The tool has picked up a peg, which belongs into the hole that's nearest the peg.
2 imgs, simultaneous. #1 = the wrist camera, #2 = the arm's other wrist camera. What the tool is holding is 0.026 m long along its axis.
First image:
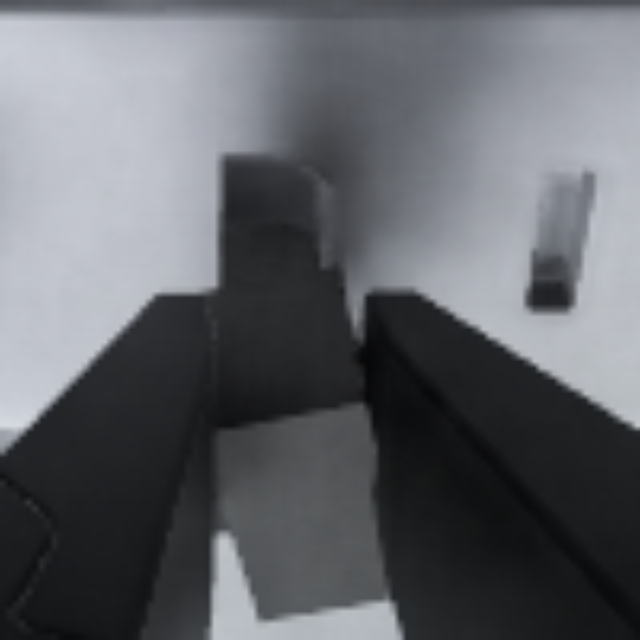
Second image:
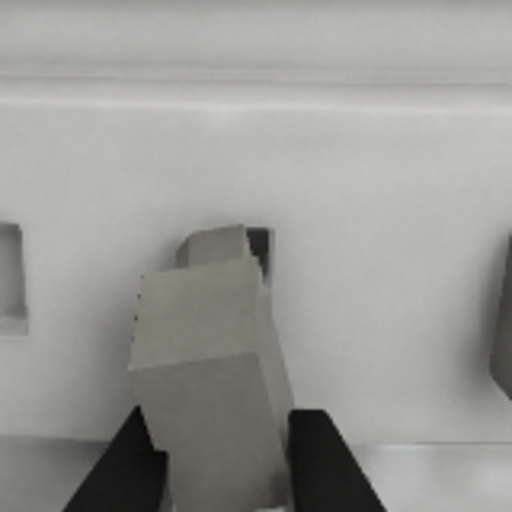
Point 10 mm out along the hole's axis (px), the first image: [282, 310]
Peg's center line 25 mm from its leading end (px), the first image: [308, 509]

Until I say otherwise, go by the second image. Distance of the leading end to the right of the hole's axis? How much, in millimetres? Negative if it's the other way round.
-0.4
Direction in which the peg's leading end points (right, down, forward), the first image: [-0.01, -0.48, 0.88]
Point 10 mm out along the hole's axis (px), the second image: [227, 345]
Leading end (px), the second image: [224, 288]
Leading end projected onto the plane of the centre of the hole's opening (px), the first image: [279, 267]
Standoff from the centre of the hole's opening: 3.9 mm
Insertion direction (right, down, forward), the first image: [0.01, -0.50, 0.86]
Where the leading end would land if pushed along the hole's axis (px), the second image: [224, 269]

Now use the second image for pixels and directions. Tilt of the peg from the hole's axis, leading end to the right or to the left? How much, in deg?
Right, 1°
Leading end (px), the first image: [281, 295]
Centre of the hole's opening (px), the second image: [227, 295]
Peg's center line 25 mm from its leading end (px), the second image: [216, 435]
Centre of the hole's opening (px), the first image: [275, 237]

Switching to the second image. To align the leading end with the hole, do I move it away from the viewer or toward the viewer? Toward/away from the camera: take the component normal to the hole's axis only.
Away

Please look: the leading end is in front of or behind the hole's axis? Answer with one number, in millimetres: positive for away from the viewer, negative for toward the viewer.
-3.7

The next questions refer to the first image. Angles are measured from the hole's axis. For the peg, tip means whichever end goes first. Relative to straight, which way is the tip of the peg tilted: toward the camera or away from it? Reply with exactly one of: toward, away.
away
